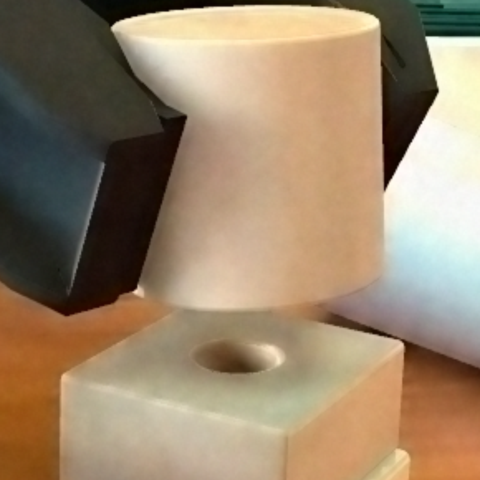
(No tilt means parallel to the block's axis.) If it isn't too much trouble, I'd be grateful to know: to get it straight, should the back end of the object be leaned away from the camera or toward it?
Toward
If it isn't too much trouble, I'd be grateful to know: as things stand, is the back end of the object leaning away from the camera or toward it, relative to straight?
Away
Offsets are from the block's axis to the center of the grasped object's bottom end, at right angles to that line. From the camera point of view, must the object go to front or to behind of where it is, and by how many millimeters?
To behind, 1 mm
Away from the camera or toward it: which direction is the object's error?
Toward the camera.
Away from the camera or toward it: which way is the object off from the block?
toward
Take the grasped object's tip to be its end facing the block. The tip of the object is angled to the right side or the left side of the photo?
It is angled to the right side.
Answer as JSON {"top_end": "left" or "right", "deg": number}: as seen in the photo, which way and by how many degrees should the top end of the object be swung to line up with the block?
{"top_end": "right", "deg": 4.4}
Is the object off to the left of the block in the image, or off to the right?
It's off to the right.
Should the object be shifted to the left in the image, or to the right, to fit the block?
It should be shifted to the left.
